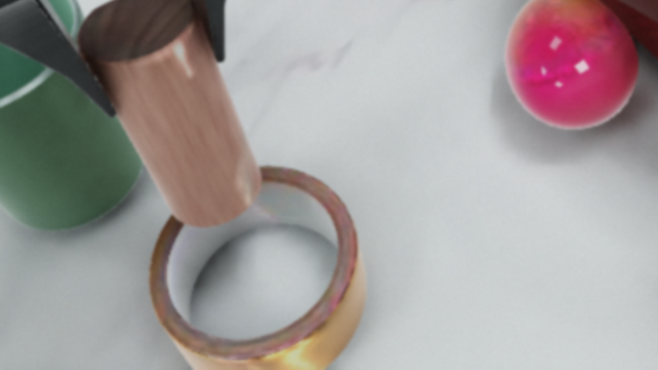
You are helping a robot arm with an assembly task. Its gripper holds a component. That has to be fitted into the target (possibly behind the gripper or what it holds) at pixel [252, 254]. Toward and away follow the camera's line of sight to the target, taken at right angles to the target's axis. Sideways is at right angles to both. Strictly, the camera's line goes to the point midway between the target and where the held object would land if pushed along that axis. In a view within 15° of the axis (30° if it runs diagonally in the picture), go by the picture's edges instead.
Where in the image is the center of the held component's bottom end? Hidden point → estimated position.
(214, 188)
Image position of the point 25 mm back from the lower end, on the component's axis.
(198, 153)
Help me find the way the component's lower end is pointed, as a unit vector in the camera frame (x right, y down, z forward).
[0.12, 0.70, 0.70]
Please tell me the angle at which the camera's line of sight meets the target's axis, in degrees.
32
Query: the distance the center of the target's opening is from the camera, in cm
35.9 cm
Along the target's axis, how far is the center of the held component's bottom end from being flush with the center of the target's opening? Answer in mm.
15.6 mm
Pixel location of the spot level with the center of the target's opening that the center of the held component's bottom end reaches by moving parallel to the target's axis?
(223, 206)
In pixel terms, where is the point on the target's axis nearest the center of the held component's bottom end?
(243, 237)
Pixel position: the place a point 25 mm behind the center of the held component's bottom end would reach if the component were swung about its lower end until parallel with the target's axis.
(199, 156)
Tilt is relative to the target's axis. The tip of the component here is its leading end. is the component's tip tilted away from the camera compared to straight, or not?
no
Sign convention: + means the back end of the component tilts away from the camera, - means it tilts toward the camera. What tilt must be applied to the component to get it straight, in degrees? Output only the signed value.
-4
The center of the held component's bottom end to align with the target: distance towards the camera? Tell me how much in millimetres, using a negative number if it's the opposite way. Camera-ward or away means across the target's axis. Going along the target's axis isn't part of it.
+30.6
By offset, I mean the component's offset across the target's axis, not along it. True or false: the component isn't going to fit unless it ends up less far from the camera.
True
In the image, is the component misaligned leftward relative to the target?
Yes
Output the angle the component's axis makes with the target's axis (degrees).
4
